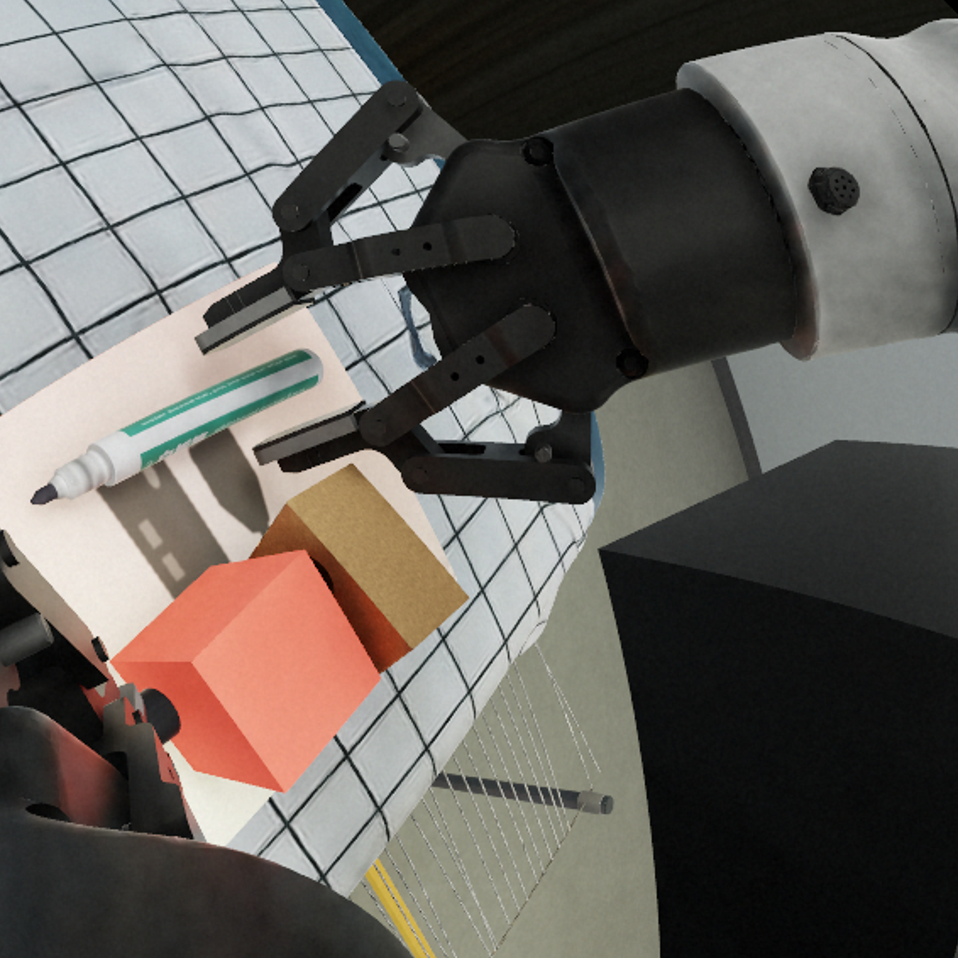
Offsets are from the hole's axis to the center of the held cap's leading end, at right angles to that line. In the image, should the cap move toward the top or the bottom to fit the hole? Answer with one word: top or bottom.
top
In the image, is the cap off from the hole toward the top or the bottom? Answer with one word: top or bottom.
bottom
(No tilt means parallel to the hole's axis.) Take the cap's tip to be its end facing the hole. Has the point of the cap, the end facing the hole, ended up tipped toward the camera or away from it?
Away from it
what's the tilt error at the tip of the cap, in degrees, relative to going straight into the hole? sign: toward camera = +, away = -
-9°
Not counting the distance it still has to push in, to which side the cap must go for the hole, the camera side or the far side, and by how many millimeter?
To the camera side, 7 mm.
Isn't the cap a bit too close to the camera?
No
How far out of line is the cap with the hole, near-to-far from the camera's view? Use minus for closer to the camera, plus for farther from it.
+7 mm
